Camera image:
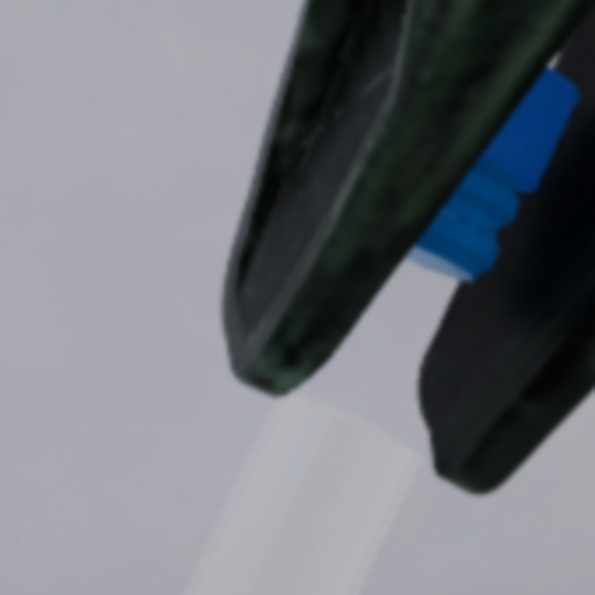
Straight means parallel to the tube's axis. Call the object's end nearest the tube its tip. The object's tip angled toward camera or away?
toward
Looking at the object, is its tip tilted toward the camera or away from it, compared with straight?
toward
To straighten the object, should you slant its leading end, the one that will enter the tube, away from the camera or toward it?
away
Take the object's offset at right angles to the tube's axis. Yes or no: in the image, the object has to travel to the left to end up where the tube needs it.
No
